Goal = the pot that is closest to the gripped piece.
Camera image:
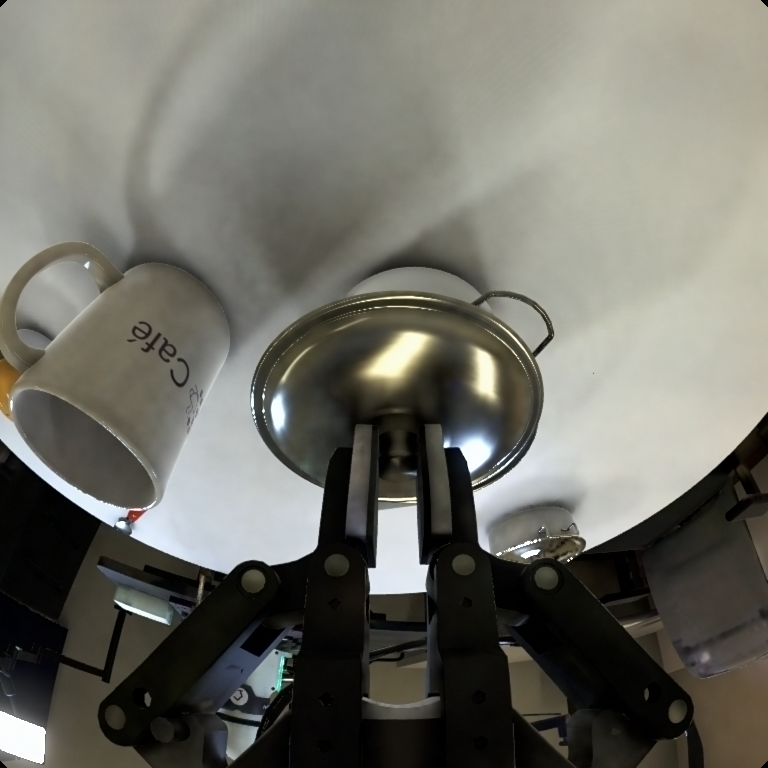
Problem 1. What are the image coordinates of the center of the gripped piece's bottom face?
(397, 424)
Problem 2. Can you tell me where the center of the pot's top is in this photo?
(419, 442)
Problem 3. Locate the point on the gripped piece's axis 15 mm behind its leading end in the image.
(398, 461)
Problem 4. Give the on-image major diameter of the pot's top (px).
242 px
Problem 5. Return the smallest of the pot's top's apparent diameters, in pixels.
160 px
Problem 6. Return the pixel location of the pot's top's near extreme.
(417, 341)
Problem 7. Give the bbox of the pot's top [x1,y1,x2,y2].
[297, 341, 539, 503]
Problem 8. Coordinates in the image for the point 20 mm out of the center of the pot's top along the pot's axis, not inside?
(421, 485)
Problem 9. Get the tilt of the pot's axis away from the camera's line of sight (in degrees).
51 deg
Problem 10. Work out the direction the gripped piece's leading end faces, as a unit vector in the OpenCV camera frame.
[0.01, -0.66, 0.75]
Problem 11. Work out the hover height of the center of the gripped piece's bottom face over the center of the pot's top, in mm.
10.5 mm
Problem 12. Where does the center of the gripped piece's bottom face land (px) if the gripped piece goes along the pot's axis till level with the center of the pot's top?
(397, 402)
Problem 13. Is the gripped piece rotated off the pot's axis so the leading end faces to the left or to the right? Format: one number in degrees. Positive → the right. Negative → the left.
-1
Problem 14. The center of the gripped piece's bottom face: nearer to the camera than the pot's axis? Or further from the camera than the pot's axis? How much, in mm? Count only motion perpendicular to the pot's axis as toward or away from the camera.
Nearer, 22.4 mm
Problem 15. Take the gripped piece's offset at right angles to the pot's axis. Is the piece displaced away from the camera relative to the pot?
No
